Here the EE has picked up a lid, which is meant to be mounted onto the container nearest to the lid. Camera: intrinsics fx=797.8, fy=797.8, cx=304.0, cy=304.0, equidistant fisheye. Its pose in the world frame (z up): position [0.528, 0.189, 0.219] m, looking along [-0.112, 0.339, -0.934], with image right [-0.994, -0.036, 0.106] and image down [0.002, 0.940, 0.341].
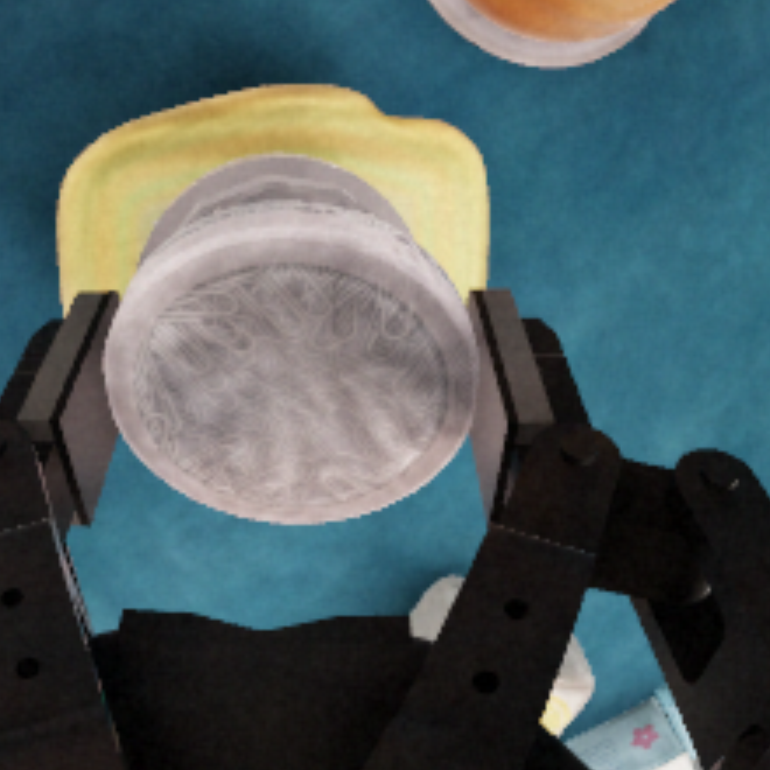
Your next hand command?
Swing the lid's tail end 10° to the right and 11° nearer to the camera, pivoting on its leading end. Shift the lid 0.9 mm further from the camera. Then guide it straight on.

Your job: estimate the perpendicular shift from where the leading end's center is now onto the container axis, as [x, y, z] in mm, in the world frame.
[-0.6, 0.8, 0.0]

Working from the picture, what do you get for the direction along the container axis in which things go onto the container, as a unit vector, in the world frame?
[0.00, 0.00, -1.00]

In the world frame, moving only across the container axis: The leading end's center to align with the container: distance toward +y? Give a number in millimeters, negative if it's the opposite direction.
0.8
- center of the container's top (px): (284, 318)
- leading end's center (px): (292, 364)
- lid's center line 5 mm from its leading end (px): (291, 382)
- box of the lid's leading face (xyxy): [115, 200, 472, 489]
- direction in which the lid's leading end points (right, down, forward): [0.03, -0.54, 0.84]
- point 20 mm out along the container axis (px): (293, 358)
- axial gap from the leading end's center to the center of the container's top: 24.4 mm
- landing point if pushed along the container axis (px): (281, 314)
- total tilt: 15°
